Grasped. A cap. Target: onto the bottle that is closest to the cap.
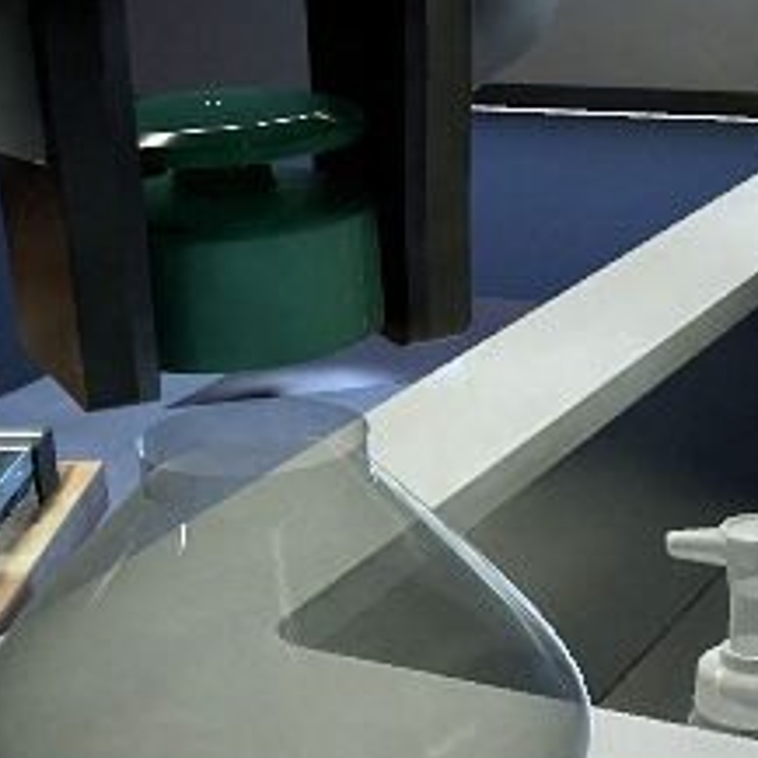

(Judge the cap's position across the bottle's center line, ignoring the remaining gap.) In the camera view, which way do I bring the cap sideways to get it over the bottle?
To the right
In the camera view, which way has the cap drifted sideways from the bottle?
To the left
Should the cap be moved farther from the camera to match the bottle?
No
